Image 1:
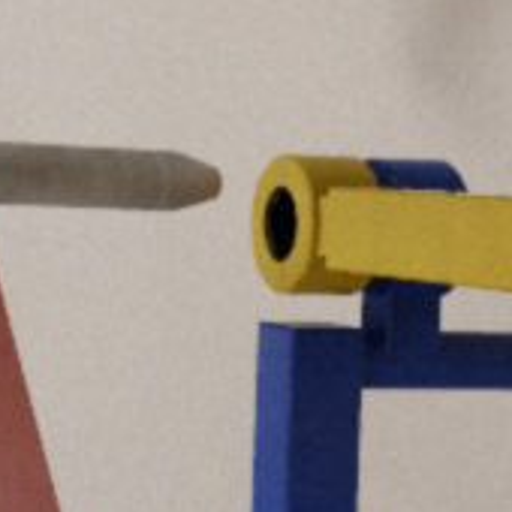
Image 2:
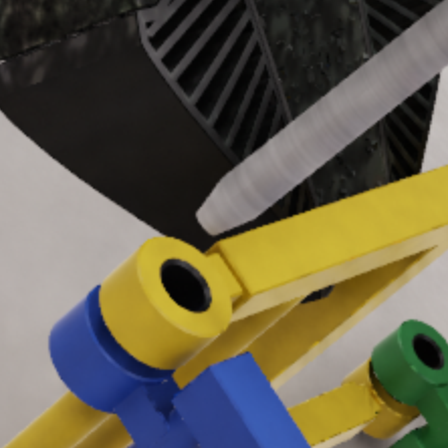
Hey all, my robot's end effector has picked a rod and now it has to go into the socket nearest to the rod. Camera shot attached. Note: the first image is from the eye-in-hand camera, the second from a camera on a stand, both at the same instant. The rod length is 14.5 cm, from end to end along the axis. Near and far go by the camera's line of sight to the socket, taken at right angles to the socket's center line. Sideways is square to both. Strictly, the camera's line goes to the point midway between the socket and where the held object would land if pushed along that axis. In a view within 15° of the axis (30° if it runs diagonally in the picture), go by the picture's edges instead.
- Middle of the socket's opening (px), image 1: [280, 223]
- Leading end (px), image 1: [211, 183]
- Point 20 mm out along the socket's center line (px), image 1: [93, 219]
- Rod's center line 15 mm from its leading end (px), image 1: [91, 177]
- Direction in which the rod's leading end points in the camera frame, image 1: [0.86, 0.05, 0.52]
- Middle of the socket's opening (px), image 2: [186, 285]
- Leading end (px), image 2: [206, 223]
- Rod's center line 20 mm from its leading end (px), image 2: [335, 120]
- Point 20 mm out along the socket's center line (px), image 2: [292, 192]
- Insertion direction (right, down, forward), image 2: [-0.62, 0.52, 0.59]
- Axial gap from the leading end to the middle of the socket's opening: 7.6 mm
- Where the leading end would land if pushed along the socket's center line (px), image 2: [167, 258]
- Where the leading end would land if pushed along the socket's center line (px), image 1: [280, 185]

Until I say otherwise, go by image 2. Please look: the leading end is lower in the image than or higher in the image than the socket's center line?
Higher

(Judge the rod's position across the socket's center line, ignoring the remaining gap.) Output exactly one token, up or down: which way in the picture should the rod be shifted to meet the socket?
down

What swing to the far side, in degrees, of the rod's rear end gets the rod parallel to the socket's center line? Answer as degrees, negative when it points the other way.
-15.8

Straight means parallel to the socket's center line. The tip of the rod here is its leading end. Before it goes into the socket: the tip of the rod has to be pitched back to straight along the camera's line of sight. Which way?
Away from the lens
